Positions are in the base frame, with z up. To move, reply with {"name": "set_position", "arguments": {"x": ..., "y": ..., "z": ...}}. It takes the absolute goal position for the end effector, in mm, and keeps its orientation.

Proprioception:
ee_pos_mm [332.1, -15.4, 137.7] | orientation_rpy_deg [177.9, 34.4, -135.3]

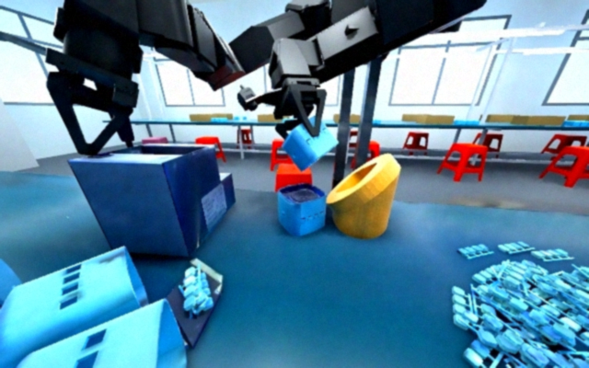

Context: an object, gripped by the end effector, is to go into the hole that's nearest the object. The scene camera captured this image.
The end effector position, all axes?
[332.1, -15.4, 137.7]
